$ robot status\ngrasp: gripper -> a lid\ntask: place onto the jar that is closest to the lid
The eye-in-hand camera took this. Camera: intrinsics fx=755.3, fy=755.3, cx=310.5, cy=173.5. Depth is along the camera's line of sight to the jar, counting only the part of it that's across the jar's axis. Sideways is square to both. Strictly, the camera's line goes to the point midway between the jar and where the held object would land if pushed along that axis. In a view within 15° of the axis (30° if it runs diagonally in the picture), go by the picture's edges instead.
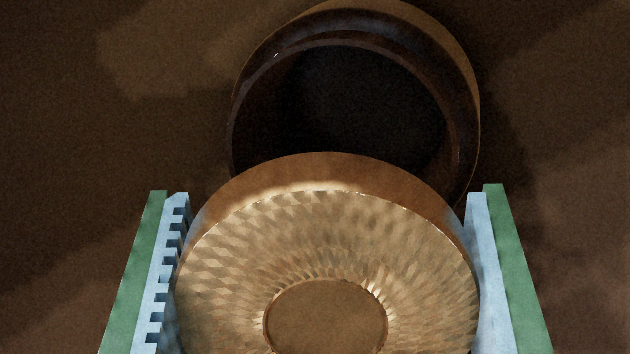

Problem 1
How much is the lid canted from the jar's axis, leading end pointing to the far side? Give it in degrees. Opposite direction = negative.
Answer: -6
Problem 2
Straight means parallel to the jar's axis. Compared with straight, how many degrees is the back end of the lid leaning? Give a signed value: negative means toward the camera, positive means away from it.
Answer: +6°
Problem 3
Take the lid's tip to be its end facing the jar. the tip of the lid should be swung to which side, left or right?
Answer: right
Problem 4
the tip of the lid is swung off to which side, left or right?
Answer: left
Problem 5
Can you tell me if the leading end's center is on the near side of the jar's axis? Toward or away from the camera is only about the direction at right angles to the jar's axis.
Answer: No
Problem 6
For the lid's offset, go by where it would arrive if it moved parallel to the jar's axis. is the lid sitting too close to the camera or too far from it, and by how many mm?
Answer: too far from the camera, 18.2 mm
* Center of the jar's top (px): (338, 156)
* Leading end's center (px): (326, 277)
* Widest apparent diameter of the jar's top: 237 px
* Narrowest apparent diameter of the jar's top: 219 px
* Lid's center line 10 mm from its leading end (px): (325, 312)
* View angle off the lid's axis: 38°
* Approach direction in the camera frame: [0.20, -0.33, 0.92]
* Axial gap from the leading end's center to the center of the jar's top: 13.4 mm
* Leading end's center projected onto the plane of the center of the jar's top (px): (338, 247)
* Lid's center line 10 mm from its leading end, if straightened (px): (315, 303)
